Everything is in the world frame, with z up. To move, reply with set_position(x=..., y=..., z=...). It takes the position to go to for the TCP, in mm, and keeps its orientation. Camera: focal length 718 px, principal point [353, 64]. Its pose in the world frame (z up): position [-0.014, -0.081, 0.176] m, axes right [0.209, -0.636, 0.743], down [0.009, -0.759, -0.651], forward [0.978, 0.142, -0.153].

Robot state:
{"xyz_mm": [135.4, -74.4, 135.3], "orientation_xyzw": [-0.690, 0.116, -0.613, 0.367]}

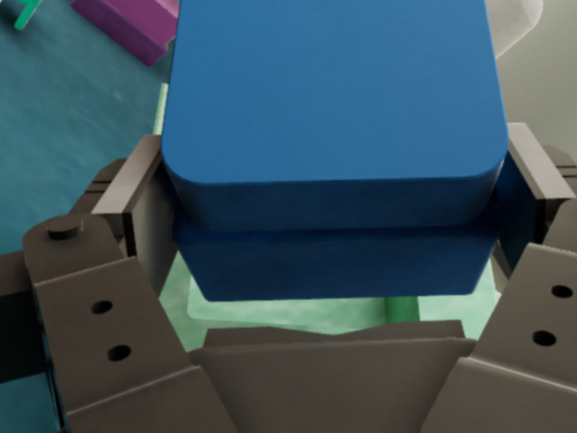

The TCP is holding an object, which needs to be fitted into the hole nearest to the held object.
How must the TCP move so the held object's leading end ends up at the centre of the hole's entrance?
set_position(x=166.8, y=-77.6, z=110.4)
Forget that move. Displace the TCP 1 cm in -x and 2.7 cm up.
set_position(x=125.4, y=-74.4, z=162.3)
